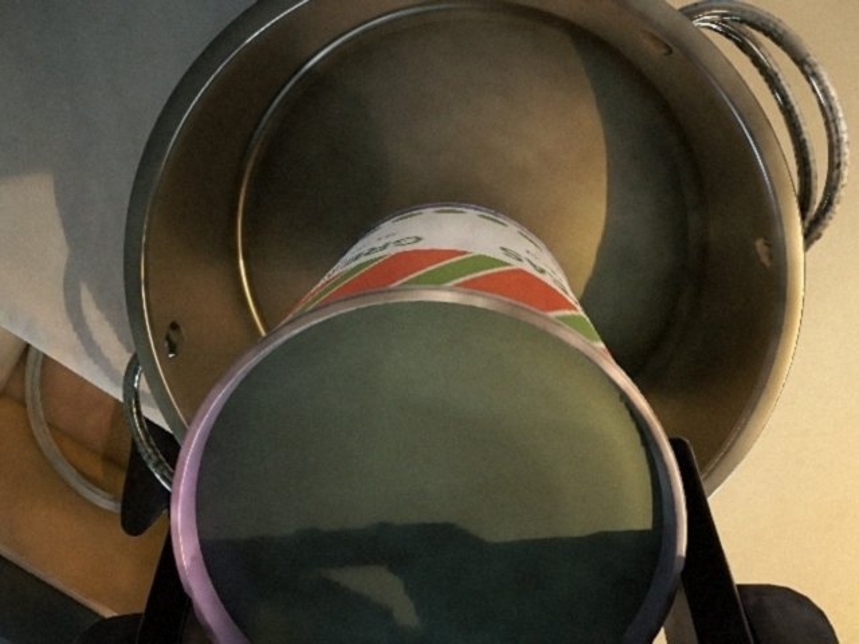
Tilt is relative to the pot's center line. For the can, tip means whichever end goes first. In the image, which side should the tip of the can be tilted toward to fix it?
Right
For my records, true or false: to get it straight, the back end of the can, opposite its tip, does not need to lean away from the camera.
False
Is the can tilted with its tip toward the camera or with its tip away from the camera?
It's tilted 3° with its tip away from the camera.
